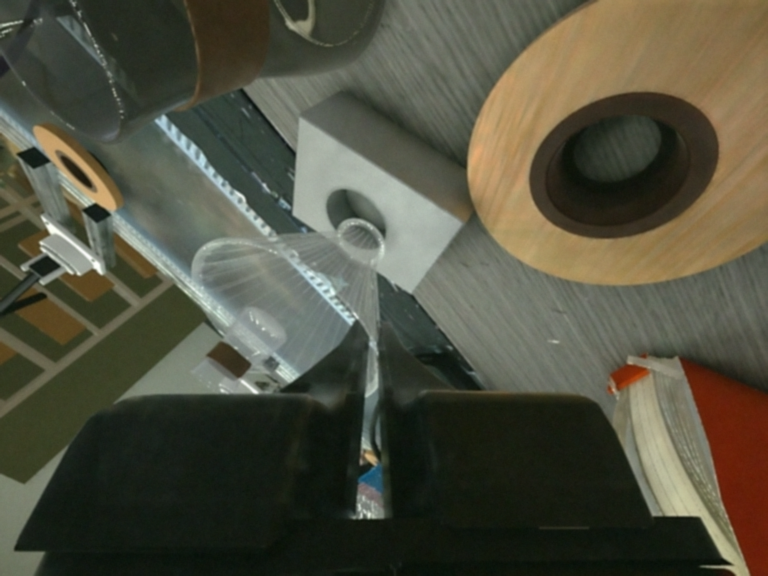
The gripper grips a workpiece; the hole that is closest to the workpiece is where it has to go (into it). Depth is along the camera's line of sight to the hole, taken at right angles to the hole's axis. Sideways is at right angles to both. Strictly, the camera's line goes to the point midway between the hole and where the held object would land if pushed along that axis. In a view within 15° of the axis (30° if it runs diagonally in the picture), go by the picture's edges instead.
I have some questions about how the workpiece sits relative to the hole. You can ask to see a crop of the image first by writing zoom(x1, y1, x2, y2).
zoom(230, 150, 470, 390)
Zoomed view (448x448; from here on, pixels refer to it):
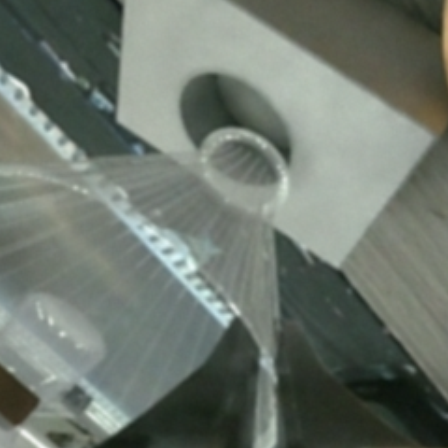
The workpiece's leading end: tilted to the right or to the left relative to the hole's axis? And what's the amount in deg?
0°
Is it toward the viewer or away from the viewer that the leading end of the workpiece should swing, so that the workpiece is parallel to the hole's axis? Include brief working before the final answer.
Leading end at [245, 172]
50 mm back along its center line: [166, 264]
If it were straight, that would be at [153, 275]
The difference has a component of 13.7 px toward the viewer
At about 1.57 px/mm, that's 13.7 / 1.57 = 8.7 mm
Its back end leans asin(8.7 / 50) = 10° that way, so its leading end points away from the viewer
=> toward
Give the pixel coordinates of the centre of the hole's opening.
[233, 133]
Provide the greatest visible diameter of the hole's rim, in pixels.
134 px
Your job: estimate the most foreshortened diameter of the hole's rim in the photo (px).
85 px
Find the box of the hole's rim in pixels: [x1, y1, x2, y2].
[179, 72, 291, 185]
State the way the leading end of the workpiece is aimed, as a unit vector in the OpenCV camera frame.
[0.39, -0.61, 0.69]
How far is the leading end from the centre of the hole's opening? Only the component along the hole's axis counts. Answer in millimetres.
11.8 mm
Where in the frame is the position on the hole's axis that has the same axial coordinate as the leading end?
[215, 152]
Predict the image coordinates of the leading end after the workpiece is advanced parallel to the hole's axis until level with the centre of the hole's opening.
[263, 152]
